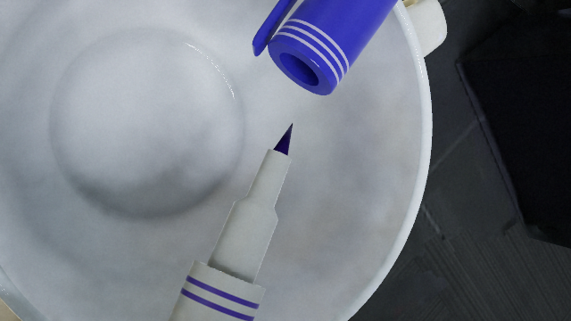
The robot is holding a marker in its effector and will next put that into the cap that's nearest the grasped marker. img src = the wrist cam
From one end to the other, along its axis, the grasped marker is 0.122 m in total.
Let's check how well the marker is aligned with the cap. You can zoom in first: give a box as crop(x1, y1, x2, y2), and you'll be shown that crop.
crop(180, 30, 420, 270)
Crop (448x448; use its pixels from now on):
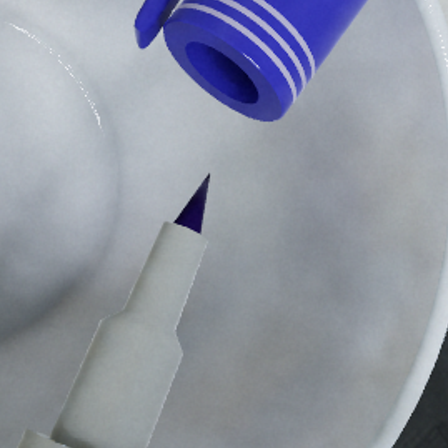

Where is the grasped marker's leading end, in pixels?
(210, 170)

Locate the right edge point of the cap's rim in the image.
(257, 101)

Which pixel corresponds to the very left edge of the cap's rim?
(185, 45)

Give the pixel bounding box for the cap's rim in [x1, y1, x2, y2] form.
[185, 41, 258, 103]

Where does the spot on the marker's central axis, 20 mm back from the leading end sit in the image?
(145, 329)

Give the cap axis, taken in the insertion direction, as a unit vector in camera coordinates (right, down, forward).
[0.59, -0.78, 0.21]

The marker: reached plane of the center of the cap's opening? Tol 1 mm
no

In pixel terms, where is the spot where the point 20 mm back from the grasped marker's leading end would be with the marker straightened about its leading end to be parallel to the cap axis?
(106, 307)

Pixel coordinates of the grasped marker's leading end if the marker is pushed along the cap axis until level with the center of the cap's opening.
(266, 97)

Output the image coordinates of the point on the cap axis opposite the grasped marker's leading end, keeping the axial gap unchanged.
(166, 144)

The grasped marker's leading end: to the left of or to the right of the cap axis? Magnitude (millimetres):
6.0 mm right

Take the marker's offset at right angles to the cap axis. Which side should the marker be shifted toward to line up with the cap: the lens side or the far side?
the far side

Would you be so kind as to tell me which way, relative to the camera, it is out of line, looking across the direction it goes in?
Toward the camera

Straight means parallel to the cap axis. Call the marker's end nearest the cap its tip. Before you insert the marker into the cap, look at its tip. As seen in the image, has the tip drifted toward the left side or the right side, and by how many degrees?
The left side, 14 degrees

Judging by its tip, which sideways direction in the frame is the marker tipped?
Left

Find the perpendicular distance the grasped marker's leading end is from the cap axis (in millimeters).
6.6
